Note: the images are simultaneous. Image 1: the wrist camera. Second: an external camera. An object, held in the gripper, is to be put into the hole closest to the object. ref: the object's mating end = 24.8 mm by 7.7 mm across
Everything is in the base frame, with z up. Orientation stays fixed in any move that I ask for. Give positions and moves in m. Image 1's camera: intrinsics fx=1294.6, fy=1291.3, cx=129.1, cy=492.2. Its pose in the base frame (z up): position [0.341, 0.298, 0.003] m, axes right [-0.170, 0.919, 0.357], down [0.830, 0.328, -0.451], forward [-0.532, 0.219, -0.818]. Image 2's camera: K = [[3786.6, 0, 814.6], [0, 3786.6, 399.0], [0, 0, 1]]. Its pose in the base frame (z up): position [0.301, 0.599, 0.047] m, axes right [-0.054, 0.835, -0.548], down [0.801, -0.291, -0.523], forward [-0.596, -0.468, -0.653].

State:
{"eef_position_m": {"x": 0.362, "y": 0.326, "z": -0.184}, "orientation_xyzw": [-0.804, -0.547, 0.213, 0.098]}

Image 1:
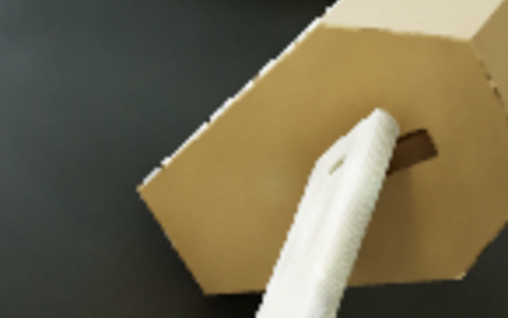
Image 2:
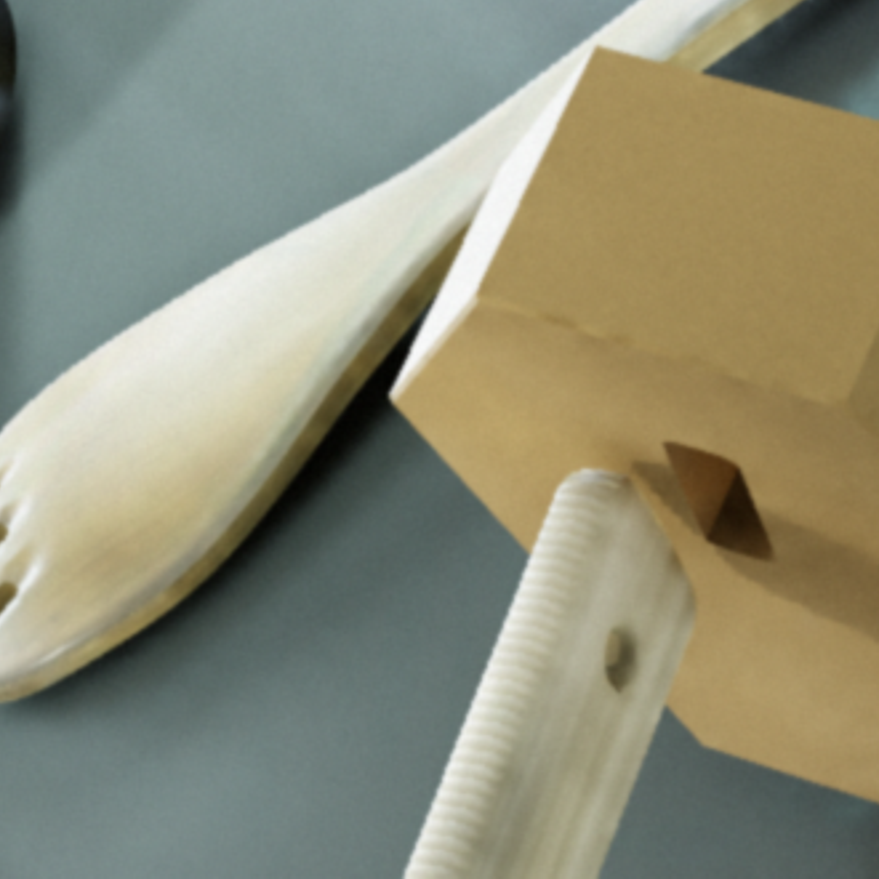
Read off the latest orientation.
[-0.804, -0.547, 0.213, 0.098]
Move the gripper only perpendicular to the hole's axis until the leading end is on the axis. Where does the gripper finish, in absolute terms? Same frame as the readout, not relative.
{"x": 0.366, "y": 0.334, "z": -0.184}
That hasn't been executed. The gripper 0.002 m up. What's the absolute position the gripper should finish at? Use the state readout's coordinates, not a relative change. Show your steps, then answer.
Now at {"x": 0.362, "y": 0.326, "z": -0.184}
Move by {"x": 0.000, "y": 0.000, "z": 0.002}
x: 0.362 + 0.000 = 0.362
y: 0.326 + 0.000 = 0.326
z: -0.184 + 0.002 = -0.182
Answer: {"x": 0.362, "y": 0.326, "z": -0.182}
